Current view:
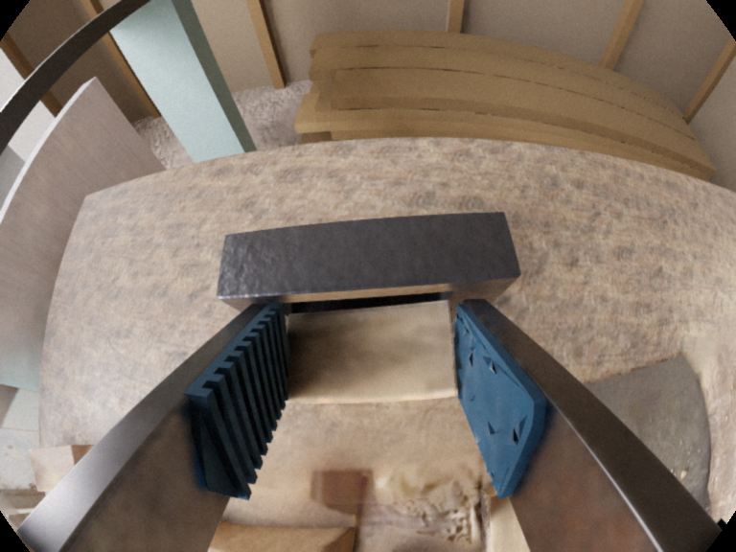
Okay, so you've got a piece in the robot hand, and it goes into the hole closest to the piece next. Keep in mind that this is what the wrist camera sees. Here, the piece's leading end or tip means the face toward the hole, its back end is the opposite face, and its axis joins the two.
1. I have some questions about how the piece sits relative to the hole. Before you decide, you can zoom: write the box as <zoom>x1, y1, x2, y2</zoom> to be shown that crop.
<zoom>210, 190, 520, 500</zoom>
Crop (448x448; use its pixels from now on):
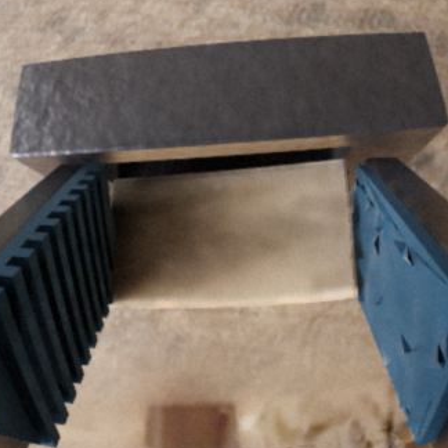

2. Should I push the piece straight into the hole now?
Not yet. Turn the piece 7 degrees clockwise, as seen from its back end. Shift the piece 1.7 mm left and 2.7 mm towards the camera. Then guide it straight in.

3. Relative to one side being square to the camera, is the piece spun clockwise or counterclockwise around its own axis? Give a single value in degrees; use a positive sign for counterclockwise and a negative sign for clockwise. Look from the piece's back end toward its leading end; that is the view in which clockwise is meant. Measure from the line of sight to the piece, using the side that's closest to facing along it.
10

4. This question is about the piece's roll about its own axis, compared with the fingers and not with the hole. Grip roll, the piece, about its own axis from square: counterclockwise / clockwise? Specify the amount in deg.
Counterclockwise, 10 degrees

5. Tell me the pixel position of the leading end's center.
(231, 179)

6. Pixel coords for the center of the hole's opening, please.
(221, 170)

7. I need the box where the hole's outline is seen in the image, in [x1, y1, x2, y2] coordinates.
[88, 145, 352, 187]

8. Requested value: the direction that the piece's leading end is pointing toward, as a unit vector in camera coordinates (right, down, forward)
[-0.04, -0.92, 0.39]

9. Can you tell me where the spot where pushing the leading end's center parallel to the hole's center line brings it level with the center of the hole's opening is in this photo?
(231, 173)
